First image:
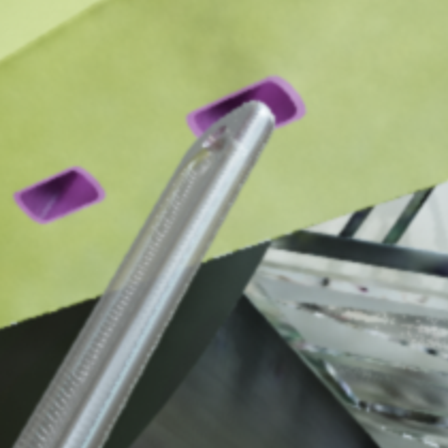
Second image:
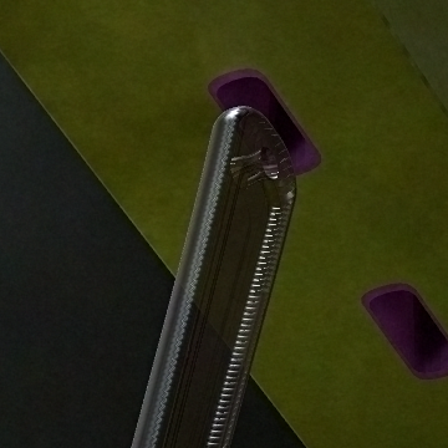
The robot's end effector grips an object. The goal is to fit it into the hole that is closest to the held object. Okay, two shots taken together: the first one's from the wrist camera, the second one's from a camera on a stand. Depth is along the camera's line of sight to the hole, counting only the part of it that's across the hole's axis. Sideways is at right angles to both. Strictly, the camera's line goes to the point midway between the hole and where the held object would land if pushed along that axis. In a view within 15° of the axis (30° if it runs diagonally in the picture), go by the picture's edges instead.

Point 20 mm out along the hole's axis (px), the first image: [207, 179]
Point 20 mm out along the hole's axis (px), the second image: [262, 203]
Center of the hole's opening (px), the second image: [265, 124]
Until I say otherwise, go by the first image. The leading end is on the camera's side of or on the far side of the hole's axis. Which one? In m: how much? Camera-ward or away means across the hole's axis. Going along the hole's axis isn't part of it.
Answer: Camera's side, 0.0005 m
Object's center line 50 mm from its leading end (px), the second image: [215, 312]
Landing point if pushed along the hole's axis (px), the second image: [263, 122]
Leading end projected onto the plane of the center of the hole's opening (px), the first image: [245, 113]
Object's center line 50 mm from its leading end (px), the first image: [157, 264]
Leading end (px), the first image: [241, 120]
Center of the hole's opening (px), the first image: [244, 115]
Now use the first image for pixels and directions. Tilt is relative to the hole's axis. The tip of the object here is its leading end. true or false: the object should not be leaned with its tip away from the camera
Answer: true
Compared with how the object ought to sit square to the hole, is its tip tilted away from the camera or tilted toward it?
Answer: Away from the camera
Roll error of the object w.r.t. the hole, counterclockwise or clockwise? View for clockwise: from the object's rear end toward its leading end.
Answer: Counterclockwise
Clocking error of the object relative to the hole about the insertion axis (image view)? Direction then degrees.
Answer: CCW 4 deg
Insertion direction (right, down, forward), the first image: [0.39, -0.77, 0.50]
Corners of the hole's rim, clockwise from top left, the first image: [188, 116], [275, 77], [303, 113], [216, 149]
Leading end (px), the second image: [262, 131]
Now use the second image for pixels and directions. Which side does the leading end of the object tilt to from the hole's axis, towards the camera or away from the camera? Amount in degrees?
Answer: Away, 6°
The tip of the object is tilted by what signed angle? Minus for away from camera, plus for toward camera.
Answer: -6°
